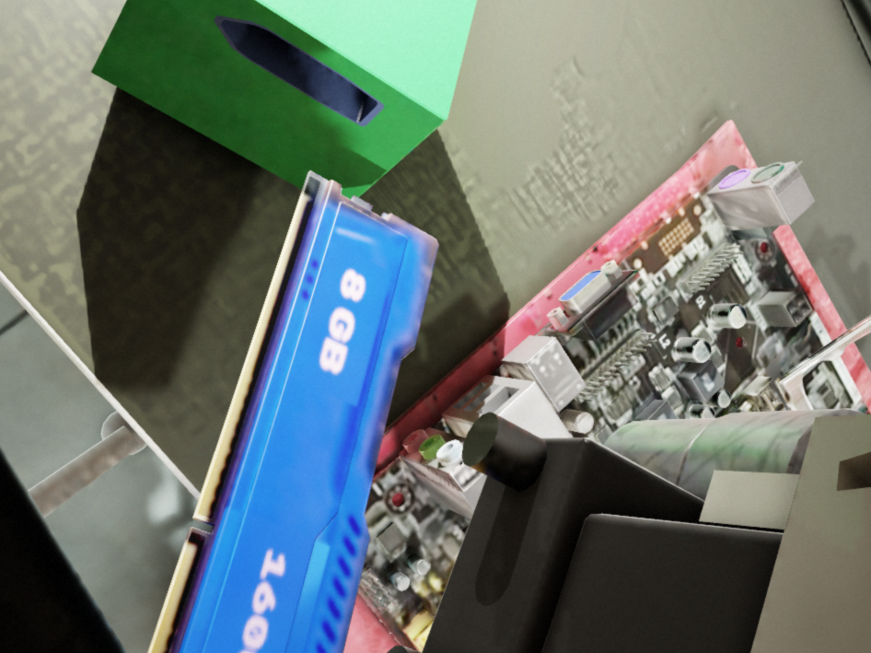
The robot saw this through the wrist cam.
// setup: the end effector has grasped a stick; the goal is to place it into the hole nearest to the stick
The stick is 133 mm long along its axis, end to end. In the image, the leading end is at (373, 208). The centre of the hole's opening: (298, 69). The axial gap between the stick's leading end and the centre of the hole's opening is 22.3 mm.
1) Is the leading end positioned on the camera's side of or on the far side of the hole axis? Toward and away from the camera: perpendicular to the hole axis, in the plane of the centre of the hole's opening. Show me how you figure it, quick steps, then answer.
Leading end at (373, 208), hole at (298, 69)
Gap along the axis ≈ 22.3 mm
Pushed straight in, it lands at (394, 132)
Its miss has a component of 26.5 px away from the camera
Scale that way ≈ 3.01 px/mm
Offset = 26.5 / 3.01 = 8.8 mm
Answer: far side
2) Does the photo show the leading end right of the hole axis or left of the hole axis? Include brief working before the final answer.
Leading end at (373, 208), hole at (298, 69)
Gap along the axis ≈ 22.3 mm
Pushed straight in, it lands at (394, 132)
Its miss has a component of 110.9 px right
Scale that way ≈ 4.5 px/mm
Offset = 110.9 / 4.5 = 24.6 mm
Answer: right
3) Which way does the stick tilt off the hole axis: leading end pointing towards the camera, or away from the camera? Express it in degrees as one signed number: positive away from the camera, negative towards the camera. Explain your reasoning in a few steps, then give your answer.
If it were straight, the stick would be seen about 54° from end-on
It's seen about 54° from end-on
Its back end leans 54 - 54 = 0°
Answer: 0
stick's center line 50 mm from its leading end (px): (315, 410)
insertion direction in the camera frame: [0.19, -0.86, 0.48]
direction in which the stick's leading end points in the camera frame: [0.19, -0.86, 0.48]
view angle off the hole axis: 48 deg
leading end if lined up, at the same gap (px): (270, 146)
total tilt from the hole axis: 0 deg
